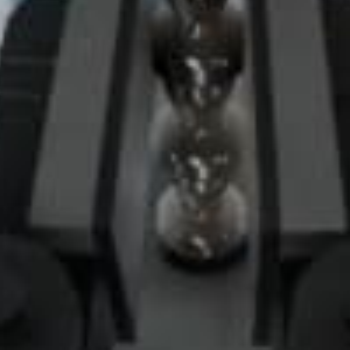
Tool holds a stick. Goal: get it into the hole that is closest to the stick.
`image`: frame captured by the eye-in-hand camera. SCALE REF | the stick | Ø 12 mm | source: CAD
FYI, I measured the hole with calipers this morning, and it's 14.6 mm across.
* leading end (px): (202, 229)
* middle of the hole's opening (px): (203, 234)
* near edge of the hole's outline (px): (204, 275)
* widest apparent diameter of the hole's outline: 102 px
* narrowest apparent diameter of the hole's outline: 79 px
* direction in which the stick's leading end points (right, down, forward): [-0.03, 0.81, 0.59]
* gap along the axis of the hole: 3.1 mm
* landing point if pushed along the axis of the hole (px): (203, 242)
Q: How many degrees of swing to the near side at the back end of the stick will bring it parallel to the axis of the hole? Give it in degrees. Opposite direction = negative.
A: -1
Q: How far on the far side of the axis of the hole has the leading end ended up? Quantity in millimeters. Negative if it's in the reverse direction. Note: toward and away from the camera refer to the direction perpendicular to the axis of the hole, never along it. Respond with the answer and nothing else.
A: -1.5
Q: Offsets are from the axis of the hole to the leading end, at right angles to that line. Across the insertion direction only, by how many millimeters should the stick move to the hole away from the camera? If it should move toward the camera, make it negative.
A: +1.5 mm
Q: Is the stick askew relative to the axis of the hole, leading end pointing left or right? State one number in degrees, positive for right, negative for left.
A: 0
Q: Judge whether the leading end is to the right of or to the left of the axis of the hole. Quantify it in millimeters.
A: left, 0.1 mm
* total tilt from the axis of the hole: 1°
